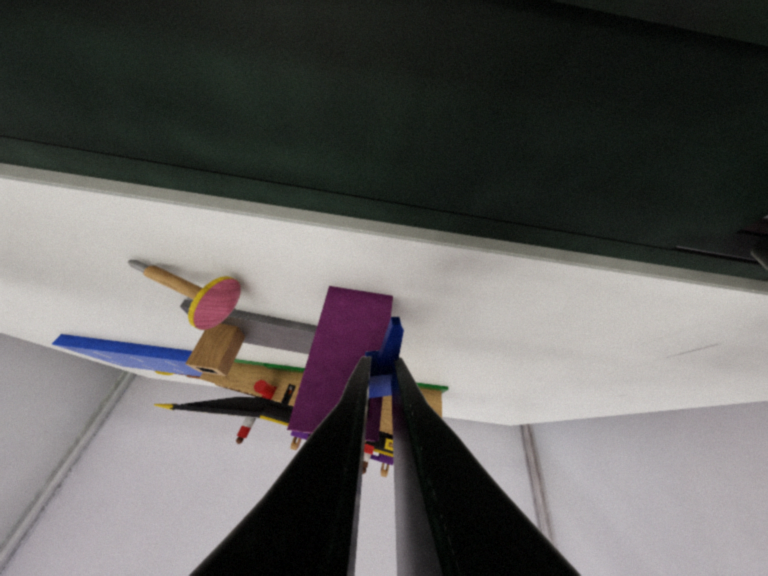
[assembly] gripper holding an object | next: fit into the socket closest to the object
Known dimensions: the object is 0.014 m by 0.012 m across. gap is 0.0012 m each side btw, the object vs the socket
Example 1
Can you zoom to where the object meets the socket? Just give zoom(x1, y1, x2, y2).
zoom(300, 320, 420, 440)
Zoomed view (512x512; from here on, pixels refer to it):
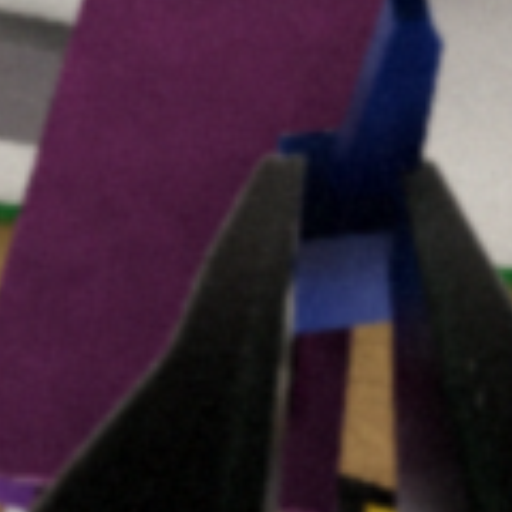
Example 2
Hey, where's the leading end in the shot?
[341, 277]
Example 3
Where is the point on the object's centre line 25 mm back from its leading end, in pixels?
[347, 187]
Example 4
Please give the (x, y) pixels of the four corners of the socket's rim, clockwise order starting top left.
[197, 279], [319, 296], [304, 418], [174, 401]
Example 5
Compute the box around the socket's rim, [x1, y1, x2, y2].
[174, 279, 319, 418]
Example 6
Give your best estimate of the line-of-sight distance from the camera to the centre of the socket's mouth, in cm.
14.2 cm
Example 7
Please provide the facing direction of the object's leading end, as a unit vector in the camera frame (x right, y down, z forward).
[-0.04, 0.69, 0.73]
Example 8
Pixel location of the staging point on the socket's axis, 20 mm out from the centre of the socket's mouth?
[253, 322]
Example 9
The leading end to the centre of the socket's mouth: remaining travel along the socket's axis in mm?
Hard to tell when looking along the axis: roughly 0 to 14 mm. A look from the side would help.
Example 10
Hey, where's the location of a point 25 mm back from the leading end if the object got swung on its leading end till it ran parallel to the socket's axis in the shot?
[366, 229]
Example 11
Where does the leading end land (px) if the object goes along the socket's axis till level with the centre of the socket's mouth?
[332, 293]
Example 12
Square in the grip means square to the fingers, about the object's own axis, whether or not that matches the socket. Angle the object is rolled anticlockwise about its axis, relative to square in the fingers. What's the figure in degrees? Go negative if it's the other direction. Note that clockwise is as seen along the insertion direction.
8.9
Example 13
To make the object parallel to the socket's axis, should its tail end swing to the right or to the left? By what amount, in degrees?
4.4° right
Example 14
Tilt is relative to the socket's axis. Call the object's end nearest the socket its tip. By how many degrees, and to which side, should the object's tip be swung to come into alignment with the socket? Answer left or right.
4.4 degrees, left
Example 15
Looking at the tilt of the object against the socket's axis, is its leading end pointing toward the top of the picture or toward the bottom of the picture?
Down
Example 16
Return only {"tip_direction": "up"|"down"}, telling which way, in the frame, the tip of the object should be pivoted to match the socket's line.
{"tip_direction": "up"}
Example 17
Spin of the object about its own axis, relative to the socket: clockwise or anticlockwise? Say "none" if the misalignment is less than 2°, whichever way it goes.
Anticlockwise
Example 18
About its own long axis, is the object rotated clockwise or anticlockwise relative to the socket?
Anticlockwise
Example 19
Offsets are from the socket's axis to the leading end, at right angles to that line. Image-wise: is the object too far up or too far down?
Too far up
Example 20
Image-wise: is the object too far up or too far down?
Too far up
